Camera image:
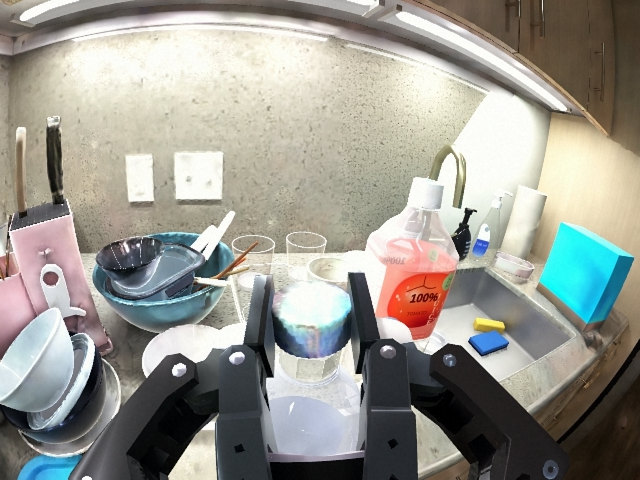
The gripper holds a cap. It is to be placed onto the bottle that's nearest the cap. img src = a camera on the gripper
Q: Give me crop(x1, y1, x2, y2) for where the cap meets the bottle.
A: crop(270, 270, 380, 380)
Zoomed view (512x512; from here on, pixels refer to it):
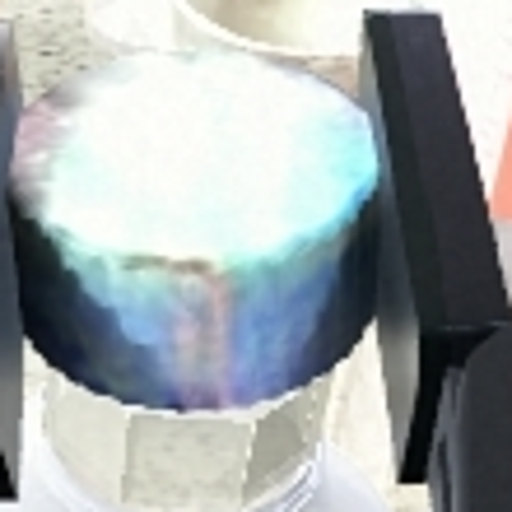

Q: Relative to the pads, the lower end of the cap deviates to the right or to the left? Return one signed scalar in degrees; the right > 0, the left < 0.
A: -1
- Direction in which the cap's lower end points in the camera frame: [0.01, 0.93, 0.37]

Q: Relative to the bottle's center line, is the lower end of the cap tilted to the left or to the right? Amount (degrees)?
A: 7° right

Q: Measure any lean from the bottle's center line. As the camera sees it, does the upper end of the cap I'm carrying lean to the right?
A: No
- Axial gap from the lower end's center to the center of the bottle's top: 4.5 mm
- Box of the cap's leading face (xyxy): [13, 178, 378, 415]
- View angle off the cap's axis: 50°
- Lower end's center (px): [195, 284]
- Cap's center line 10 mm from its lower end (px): [192, 198]
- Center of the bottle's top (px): [193, 317]
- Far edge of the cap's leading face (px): [209, 178]
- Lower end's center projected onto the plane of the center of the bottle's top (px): [190, 320]
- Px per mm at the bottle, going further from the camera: 7.0
